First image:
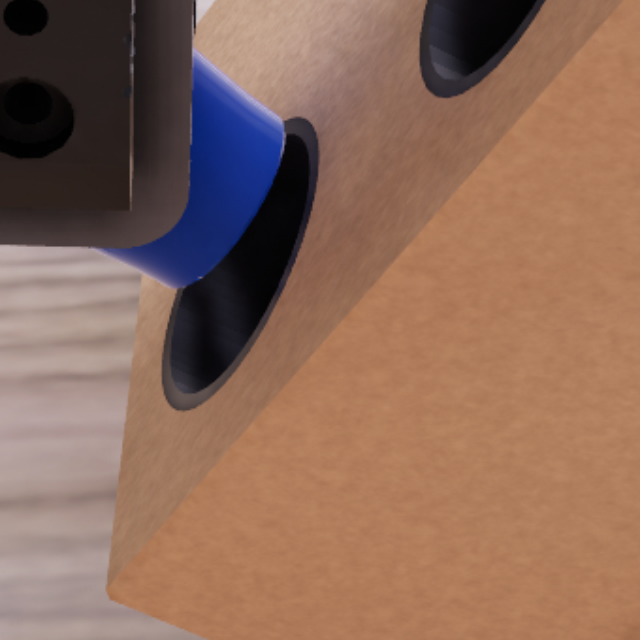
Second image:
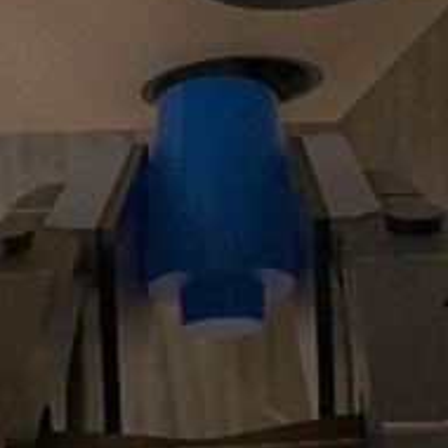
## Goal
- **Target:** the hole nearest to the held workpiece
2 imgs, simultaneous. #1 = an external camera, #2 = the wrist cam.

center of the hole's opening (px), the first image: [238, 263]
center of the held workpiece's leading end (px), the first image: [226, 203]
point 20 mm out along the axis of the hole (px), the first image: [2, 158]
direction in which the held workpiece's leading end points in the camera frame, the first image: [0.80, 0.51, 0.31]
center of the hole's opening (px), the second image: [232, 86]
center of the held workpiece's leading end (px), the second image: [217, 101]
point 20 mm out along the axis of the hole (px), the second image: [247, 241]
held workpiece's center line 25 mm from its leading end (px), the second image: [222, 299]
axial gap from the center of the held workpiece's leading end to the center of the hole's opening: 2.7 mm
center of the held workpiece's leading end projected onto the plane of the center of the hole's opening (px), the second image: [215, 81]
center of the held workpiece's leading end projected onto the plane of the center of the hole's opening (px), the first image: [257, 217]
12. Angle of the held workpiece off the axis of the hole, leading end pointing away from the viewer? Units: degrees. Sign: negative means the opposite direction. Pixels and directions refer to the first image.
1
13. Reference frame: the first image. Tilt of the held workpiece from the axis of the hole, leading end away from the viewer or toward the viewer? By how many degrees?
away, 1 degree
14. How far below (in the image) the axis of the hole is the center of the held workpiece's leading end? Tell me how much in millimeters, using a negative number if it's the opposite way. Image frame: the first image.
-3.7
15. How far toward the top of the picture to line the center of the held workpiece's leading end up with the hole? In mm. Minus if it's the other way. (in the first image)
-3.7
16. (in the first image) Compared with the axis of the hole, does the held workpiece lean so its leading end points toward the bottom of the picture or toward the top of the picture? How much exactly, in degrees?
down, 8 degrees
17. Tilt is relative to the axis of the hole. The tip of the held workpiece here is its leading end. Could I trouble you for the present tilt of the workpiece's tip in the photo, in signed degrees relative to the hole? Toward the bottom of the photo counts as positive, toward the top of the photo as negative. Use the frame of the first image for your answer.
+8°
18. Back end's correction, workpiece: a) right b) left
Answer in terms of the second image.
a
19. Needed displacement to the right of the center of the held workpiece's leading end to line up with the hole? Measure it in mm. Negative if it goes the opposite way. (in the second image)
2.2
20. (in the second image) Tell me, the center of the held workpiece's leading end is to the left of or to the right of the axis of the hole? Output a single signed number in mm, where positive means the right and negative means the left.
-2.2
